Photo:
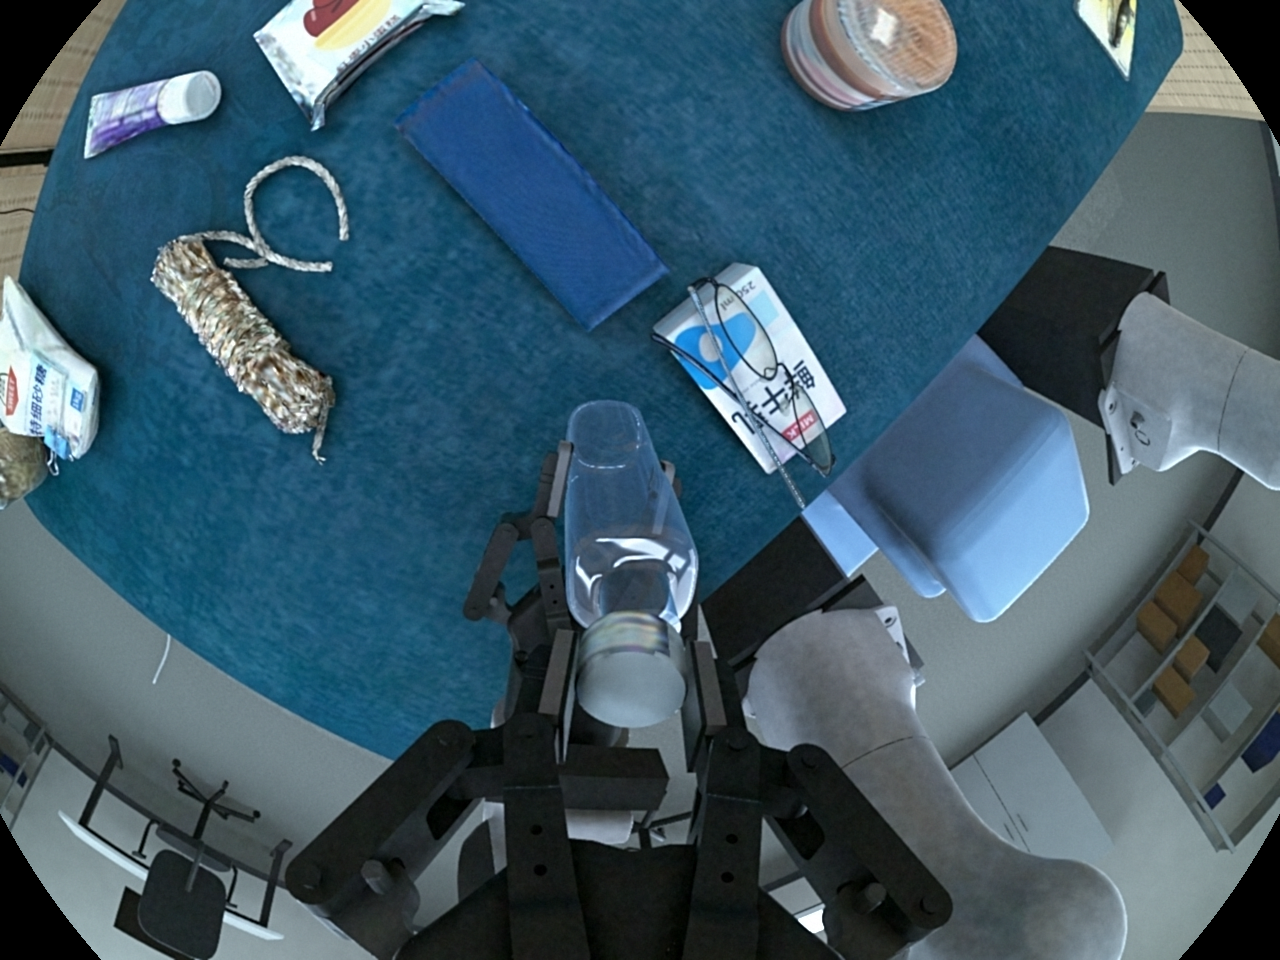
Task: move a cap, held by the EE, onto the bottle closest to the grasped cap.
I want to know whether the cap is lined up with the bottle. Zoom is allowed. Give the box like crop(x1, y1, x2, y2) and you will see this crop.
crop(550, 550, 750, 750)
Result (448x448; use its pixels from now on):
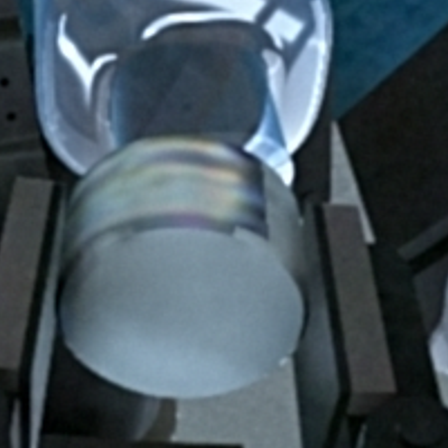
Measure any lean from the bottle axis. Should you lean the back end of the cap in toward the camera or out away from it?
away
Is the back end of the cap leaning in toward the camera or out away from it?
toward
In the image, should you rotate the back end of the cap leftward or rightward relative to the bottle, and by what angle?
Rightward, 6°
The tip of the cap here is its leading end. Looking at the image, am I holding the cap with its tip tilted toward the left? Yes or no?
No
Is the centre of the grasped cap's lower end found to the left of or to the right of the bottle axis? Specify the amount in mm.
left, 4.2 mm
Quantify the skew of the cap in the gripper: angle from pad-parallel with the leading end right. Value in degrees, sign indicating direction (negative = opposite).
-1
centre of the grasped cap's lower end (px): (182, 229)
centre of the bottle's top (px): (206, 198)
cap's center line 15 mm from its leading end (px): (182, 303)
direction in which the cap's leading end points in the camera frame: [-0.01, -0.37, 0.93]
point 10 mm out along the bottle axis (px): (216, 248)
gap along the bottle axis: 5.6 mm
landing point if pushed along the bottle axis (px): (178, 202)
